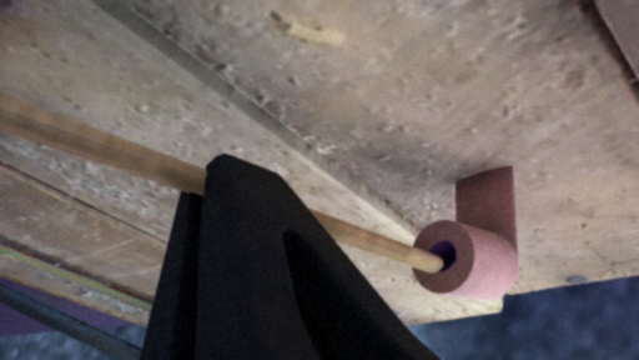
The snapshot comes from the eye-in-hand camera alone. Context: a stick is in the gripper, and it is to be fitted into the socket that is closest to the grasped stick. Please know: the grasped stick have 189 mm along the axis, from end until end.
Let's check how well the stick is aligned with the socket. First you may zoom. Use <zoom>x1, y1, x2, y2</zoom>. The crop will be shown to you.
<zoom>370, 200, 500, 330</zoom>
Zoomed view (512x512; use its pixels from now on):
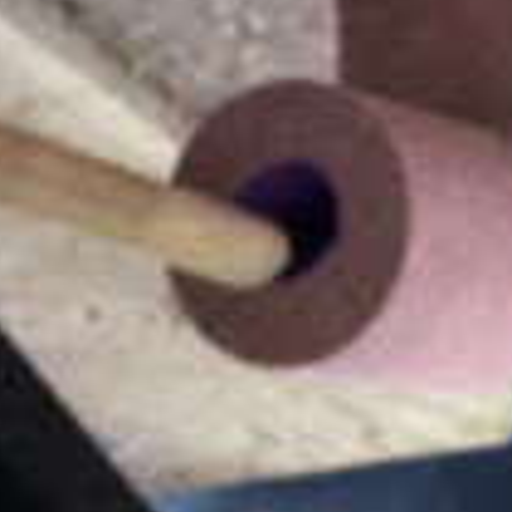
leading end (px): (257, 255)
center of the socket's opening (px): (282, 222)
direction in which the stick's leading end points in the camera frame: [0.62, 0.26, 0.74]
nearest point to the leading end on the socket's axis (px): (272, 220)
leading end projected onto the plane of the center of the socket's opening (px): (267, 257)
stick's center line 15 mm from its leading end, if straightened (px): (105, 224)
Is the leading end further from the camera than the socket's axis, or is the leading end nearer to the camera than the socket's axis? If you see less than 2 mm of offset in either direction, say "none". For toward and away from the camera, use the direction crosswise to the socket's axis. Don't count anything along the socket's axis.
none
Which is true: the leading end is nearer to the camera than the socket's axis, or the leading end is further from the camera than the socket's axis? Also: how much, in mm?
0.5 mm further
